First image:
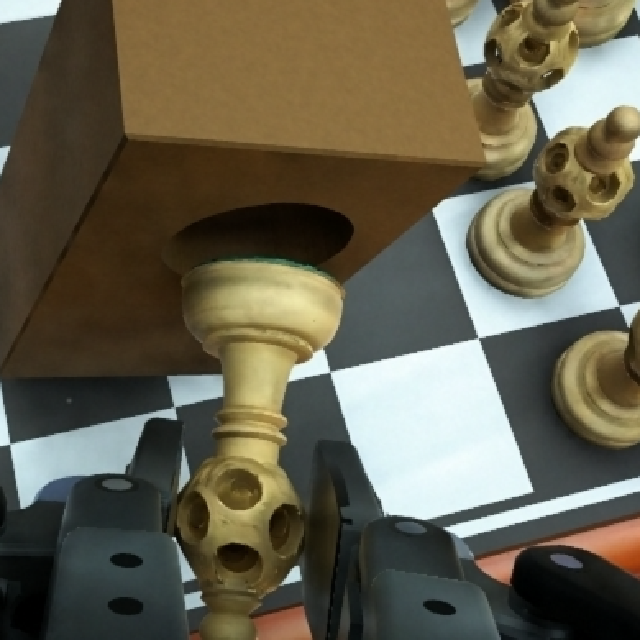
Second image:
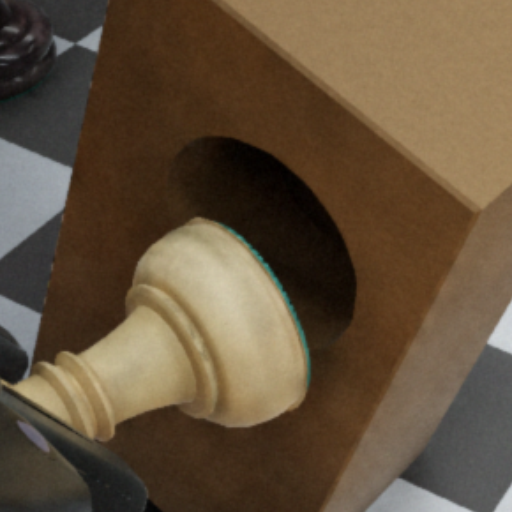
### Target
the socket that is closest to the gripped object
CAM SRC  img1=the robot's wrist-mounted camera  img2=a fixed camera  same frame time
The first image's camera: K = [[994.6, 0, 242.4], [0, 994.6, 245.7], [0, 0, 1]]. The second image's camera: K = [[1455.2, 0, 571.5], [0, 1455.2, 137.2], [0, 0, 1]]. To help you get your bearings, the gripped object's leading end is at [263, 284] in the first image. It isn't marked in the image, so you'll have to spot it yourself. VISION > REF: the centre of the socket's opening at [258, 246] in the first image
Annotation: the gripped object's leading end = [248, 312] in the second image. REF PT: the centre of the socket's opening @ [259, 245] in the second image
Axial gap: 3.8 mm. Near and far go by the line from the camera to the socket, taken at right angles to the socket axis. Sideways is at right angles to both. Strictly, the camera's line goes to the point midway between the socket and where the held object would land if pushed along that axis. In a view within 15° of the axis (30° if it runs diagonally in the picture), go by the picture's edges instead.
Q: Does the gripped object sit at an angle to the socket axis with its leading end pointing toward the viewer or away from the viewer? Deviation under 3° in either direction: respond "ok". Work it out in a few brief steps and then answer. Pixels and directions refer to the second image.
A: If it were straight, the gripped object would be seen about 58° from end-on
It's seen about 66° from end-on
Its rear end leans 66 - 58 = 8° away from the viewer, so its leading end points toward the viewer
=> Toward
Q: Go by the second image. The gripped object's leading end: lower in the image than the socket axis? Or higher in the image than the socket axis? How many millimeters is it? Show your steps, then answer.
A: Leading end at [248, 312], socket at [259, 245]
Gap along the axis ≈ 3.8 mm
Pushed straight in, it lands at [266, 297]
Its miss has a component of 44.7 px toward the bottom of the picture
Scale that way ≈ 7.33 px/mm
Offset = 44.7 / 7.33 = 6.1 mm
=> 6.1 mm lower
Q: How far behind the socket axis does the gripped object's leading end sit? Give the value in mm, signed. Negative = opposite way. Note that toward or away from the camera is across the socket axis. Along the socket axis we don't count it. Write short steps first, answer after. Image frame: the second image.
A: The second image: leading end at [248, 312], socket at [259, 245]
The first image: leading end at [263, 284], socket at [258, 246]
Let g be the gap along the axis, d the offset away from the second image's camera, and s the offset downward in the second image
s ≈ 6.1 mm
In the second image it looks 6.7 mm out along the axis: 0.83 g + 0.56 d - 0.01 s = 6.7
In the first image it looks -0.1 mm across the axis (right is positive): -0.7 d + 0.71 s = -0.1
Solving: g = 3.9 mm, d = 6.3 mm
=> 6.3
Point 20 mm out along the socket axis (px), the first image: [275, 357]
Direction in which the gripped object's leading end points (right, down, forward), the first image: [0.09, -0.92, 0.38]
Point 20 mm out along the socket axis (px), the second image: [152, 327]
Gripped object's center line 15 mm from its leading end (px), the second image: [152, 364]
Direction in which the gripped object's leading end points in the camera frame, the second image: [0.69, -0.38, 0.61]
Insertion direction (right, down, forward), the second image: [0.52, -0.46, 0.72]
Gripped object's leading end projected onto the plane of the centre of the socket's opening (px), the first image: [260, 265]
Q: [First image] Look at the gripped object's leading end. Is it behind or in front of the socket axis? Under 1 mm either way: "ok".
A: Behind
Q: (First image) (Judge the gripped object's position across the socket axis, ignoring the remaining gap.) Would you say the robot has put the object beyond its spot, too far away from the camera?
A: Yes
